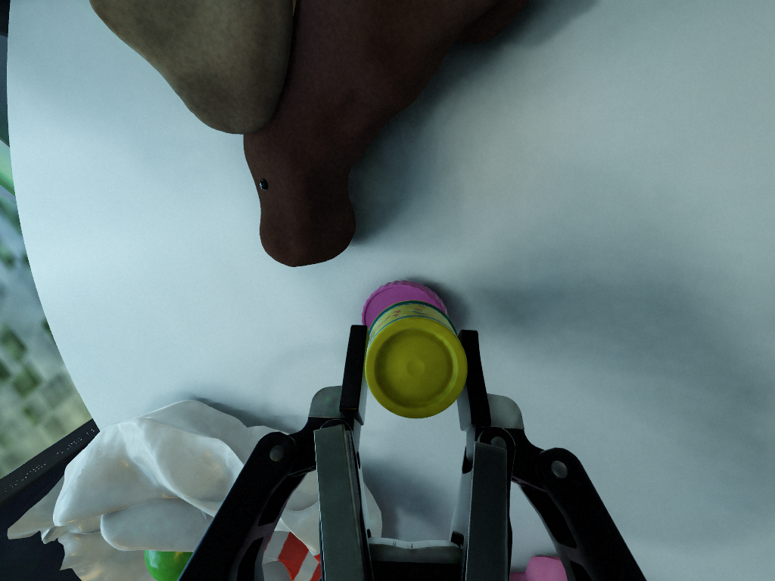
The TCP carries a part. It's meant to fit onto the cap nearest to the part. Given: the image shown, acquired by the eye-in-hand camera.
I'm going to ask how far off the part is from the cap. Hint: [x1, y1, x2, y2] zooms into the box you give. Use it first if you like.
[310, 240, 560, 490]
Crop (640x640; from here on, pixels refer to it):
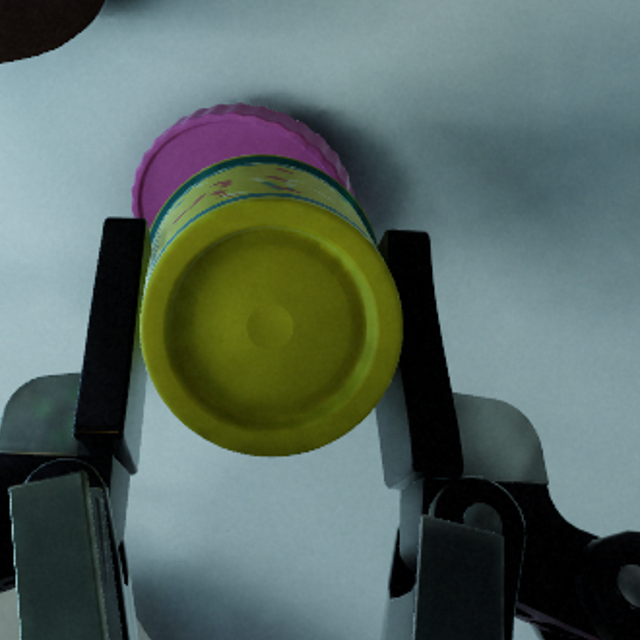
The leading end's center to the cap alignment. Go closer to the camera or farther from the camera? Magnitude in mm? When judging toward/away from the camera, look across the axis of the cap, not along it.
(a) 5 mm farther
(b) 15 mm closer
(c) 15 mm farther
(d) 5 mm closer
a
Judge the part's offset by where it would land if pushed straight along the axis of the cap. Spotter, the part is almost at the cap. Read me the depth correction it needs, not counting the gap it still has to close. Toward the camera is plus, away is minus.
-5 mm
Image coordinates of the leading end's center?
(259, 268)
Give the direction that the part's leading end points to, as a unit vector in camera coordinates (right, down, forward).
[0.05, 0.00, 1.00]
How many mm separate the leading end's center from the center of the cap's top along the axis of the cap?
22 mm
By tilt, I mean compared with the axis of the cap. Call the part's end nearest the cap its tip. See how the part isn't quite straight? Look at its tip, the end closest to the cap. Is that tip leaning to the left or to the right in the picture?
Left
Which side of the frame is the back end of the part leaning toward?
Right
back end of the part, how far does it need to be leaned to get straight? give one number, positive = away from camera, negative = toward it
+27°
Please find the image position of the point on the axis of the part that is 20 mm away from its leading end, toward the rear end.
(263, 288)
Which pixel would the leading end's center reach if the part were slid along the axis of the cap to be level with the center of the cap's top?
(280, 214)
